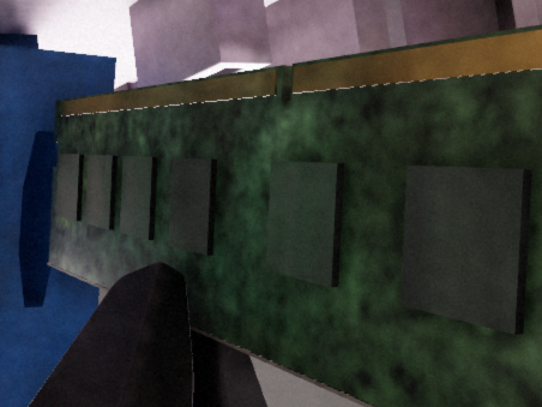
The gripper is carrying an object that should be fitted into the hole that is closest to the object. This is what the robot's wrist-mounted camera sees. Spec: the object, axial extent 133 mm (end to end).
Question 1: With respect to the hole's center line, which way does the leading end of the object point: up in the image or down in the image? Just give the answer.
Down
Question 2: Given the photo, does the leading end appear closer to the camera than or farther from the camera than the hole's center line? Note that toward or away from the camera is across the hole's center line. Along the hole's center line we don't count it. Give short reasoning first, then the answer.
Leading end at (54, 182), hole at (38, 219)
Gap along the axis ≈ 8.3 mm
Pushed straight in, it lands at (39, 178)
Its miss has a component of 13.8 px closer to the camera
Scale that way ≈ 4.57 px/mm
Offset = 13.8 / 4.57 = 3.0 mm
=> Closer
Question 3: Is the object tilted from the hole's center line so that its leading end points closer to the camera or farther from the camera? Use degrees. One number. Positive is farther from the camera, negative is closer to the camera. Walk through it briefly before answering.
If it were straight, the object would be seen about 23° from end-on
It's seen about 20° from end-on
Its back end leans 23 - 20 = 3° closer to the camera, so its leading end points farther from the camera
=> 3
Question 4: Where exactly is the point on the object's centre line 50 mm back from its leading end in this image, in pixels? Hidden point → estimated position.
(186, 201)
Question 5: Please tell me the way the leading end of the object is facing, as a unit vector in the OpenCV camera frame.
[-0.39, -0.03, 0.92]
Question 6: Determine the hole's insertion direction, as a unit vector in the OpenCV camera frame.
[-0.42, -0.09, 0.90]
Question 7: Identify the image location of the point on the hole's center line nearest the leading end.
(53, 226)
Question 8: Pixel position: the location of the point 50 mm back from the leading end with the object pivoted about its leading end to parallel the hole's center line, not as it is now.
(196, 225)
